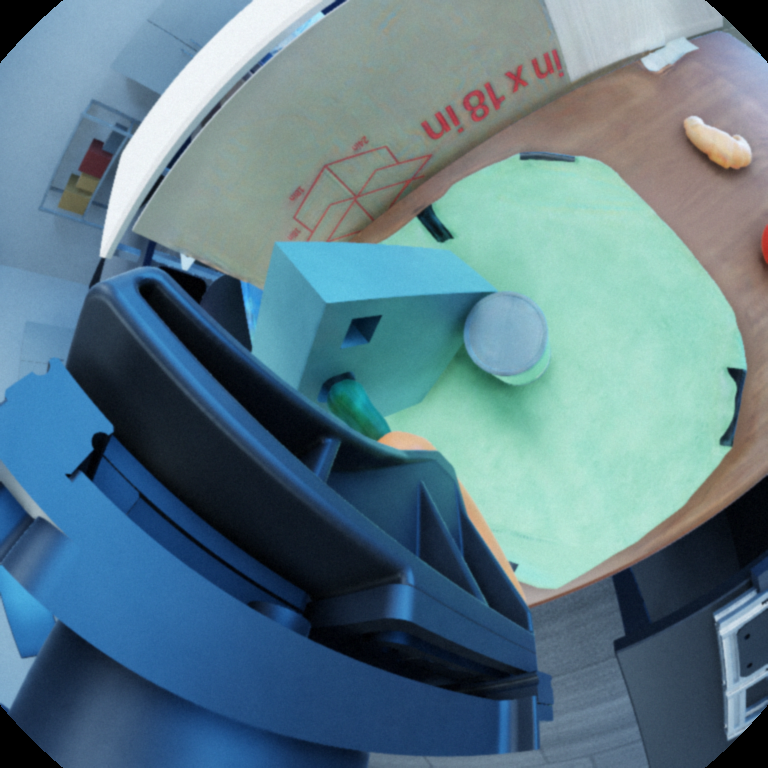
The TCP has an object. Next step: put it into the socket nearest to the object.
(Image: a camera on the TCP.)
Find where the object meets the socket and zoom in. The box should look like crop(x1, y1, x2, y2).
crop(260, 320, 410, 470)
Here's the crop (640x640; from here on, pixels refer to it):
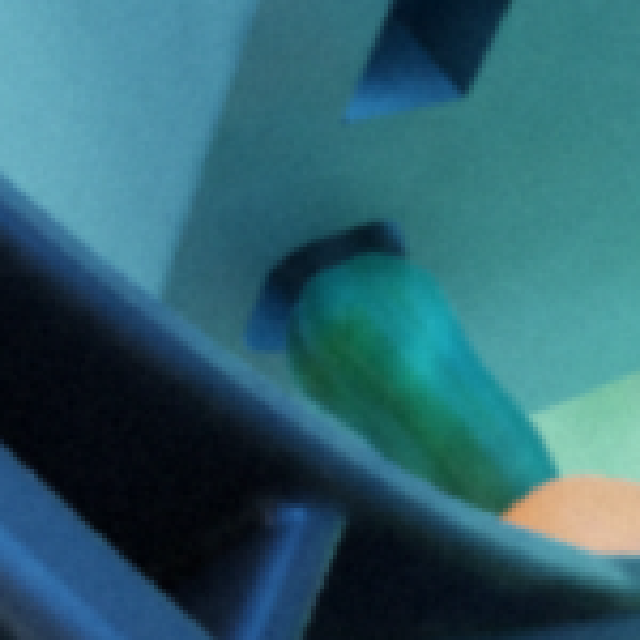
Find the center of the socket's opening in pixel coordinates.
(326,288)
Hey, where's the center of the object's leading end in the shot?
(326,285)
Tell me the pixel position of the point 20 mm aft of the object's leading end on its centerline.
(448,435)
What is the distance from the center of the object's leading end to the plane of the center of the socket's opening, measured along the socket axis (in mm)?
3 mm
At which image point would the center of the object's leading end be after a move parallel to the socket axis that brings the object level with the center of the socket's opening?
(310,262)
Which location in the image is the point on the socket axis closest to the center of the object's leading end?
(342,310)
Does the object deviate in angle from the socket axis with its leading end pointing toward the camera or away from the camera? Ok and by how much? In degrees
toward, 6 degrees
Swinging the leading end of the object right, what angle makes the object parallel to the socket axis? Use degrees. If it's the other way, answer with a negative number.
3
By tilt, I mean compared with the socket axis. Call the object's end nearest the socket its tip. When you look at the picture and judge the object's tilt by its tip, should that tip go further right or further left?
The tip should go further right.
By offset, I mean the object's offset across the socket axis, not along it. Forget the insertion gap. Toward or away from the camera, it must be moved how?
Away from the camera
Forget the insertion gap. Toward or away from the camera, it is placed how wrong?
Too much toward the camera
